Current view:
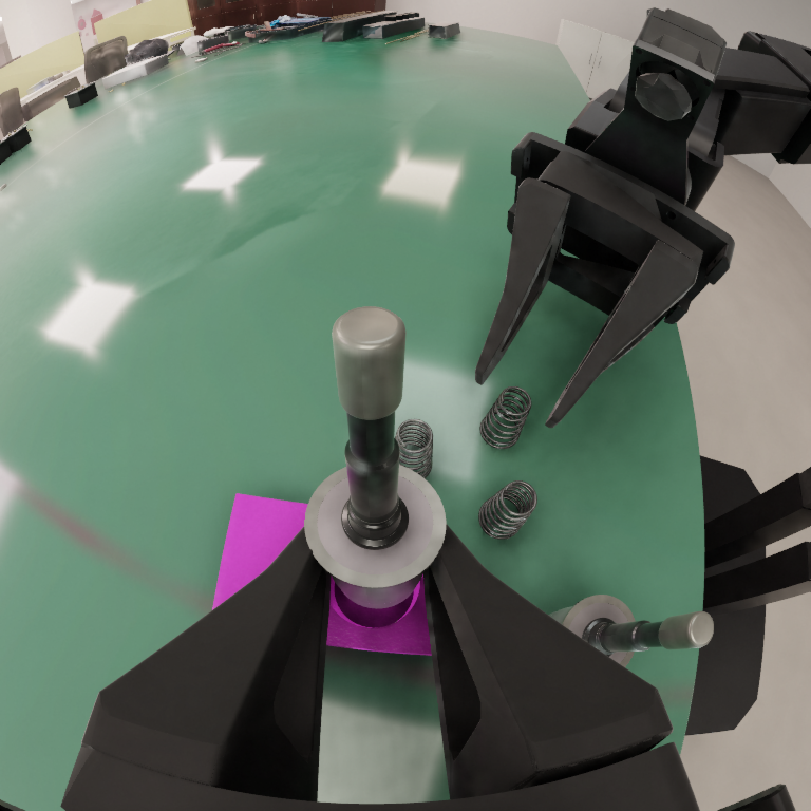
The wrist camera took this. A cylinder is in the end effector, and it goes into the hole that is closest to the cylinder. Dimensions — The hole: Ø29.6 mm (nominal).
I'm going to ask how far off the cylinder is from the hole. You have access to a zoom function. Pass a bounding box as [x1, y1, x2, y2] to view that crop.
[240, 320, 610, 690]
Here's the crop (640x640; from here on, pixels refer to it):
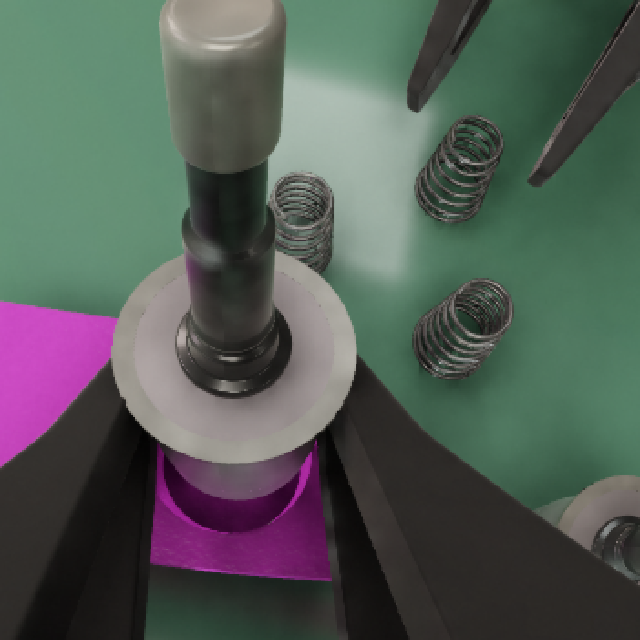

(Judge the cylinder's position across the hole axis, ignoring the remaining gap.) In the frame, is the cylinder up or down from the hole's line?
It's up from the line in the frame.

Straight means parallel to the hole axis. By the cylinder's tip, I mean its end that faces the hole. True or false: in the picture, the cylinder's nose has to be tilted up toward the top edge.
True

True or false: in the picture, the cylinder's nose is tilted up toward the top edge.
False

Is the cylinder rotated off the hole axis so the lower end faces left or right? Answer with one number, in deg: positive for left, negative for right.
0

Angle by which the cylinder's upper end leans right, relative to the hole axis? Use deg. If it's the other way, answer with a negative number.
0
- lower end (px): (237,430)
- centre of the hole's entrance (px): (228,452)
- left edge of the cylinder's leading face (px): (164,427)
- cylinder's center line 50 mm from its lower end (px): (230,272)
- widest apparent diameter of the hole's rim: 166 px
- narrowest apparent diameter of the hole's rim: 159 px
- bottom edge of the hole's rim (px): (226,533)
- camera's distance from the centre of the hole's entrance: 12.8 cm

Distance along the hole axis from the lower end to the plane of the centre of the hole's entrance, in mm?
Unclear from nearly end-on: roughly 5 to 19 mm. A side view would settle it.
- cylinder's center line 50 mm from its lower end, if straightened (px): (231,356)
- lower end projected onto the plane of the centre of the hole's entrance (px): (238,438)
